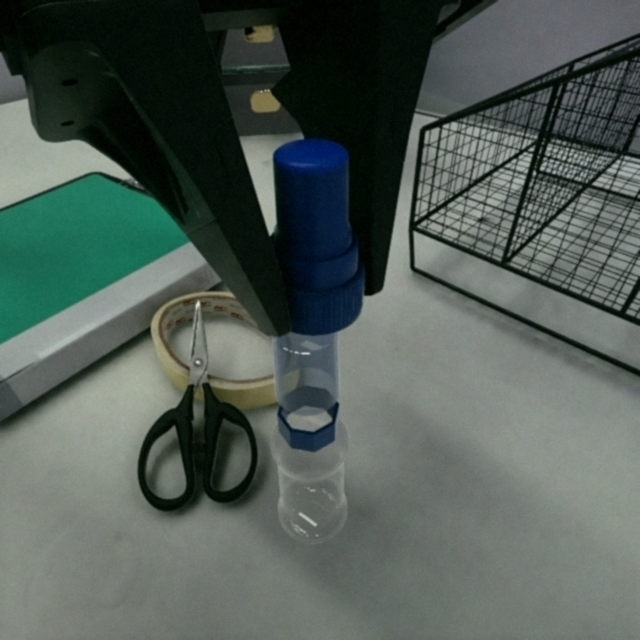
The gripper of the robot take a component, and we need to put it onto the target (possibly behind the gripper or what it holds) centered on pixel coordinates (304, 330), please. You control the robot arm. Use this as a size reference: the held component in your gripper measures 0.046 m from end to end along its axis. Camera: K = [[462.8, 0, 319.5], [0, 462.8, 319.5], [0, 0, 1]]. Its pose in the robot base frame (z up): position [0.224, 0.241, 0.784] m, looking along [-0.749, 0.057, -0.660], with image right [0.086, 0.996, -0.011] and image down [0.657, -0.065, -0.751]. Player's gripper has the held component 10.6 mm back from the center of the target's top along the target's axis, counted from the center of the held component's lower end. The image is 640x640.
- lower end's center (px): [315, 304]
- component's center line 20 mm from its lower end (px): [313, 245]
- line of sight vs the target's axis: 47°
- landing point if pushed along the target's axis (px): [315, 330]
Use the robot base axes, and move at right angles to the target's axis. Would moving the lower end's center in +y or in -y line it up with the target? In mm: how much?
-y, 3 mm
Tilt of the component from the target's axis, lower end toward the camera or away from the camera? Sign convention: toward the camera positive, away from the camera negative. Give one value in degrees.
1
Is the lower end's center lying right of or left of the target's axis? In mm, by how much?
right, 3 mm
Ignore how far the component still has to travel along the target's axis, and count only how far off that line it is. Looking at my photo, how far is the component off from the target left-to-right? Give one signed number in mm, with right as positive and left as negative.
+3 mm
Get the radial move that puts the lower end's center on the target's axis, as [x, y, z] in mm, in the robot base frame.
[-0.6, -3.3, 0.0]
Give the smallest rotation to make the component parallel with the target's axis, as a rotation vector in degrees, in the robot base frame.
[0, 1, 0]
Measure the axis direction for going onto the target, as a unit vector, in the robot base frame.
[0.00, 0.00, -1.00]
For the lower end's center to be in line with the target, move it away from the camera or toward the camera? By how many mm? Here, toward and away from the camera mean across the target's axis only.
0 mm
